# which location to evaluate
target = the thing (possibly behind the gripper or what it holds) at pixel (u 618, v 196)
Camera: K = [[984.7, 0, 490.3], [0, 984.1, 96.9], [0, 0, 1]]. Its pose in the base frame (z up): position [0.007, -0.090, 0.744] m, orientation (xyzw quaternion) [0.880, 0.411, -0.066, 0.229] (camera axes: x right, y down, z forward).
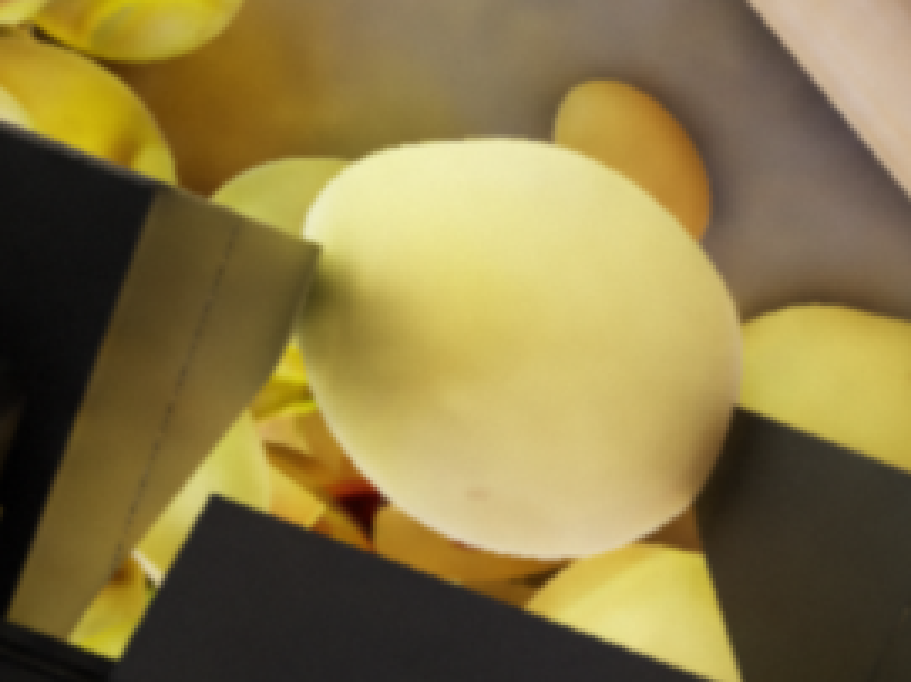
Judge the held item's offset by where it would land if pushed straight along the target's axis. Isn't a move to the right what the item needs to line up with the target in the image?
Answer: Yes

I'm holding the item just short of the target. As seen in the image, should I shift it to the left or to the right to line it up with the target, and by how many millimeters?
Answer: To the right, 5.9 mm

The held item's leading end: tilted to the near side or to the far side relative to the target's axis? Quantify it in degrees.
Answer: Near side, 8°

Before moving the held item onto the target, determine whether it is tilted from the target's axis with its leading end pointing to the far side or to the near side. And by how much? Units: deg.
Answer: Near side, 8°

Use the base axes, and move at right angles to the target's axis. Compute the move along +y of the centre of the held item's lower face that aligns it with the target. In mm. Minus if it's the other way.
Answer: -0.9

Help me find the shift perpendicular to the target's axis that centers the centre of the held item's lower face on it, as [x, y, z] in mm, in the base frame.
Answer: [7.1, -0.9, 0.0]

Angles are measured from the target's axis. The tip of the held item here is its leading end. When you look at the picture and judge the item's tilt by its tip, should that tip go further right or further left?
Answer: The tip should go further right.

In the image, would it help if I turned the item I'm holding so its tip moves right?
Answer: Yes

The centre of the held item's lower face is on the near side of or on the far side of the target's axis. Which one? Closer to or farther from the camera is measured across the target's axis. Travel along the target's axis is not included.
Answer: Near side

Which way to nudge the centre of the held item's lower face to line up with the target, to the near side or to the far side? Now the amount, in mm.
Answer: Far side, 4.0 mm

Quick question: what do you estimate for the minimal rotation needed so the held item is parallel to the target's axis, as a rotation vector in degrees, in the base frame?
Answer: [-2, -14, 0]
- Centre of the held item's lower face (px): (518, 326)
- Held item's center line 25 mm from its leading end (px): (492, 473)
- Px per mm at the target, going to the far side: 4.5
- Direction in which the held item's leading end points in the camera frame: [0.15, -0.54, 0.83]
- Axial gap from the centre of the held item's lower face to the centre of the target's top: 55.7 mm
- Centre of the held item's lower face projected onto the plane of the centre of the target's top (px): (598, 167)
